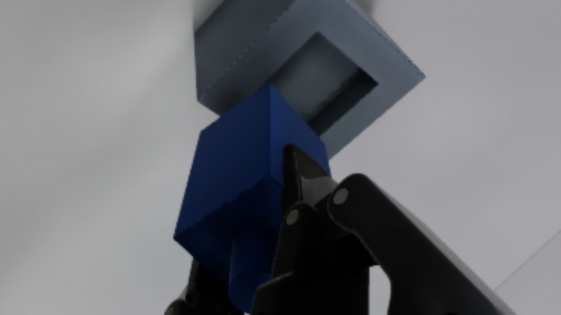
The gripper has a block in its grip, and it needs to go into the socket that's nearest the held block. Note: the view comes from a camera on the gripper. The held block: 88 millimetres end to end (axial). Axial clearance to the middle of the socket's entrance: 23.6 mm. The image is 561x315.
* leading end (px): (262, 138)
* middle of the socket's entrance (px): (315, 90)
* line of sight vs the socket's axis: 37 degrees
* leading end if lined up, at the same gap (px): (327, 116)
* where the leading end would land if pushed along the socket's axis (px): (255, 110)
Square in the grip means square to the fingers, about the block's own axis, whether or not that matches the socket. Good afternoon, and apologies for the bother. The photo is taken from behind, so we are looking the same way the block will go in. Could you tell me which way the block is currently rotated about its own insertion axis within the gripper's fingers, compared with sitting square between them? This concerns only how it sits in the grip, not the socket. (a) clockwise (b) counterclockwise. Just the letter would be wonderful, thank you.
a
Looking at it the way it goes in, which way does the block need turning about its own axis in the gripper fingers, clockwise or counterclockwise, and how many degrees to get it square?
8° counterclockwise
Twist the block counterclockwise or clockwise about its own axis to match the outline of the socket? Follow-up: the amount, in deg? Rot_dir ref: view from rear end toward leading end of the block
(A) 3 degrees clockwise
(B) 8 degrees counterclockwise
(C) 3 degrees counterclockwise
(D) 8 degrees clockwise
B
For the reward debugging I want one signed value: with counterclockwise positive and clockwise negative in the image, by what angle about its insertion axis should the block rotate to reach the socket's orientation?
8°
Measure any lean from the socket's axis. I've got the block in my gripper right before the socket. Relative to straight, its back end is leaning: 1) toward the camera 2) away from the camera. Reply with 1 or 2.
1
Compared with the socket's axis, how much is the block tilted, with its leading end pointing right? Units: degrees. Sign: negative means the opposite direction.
7
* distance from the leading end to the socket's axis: 33.8 mm
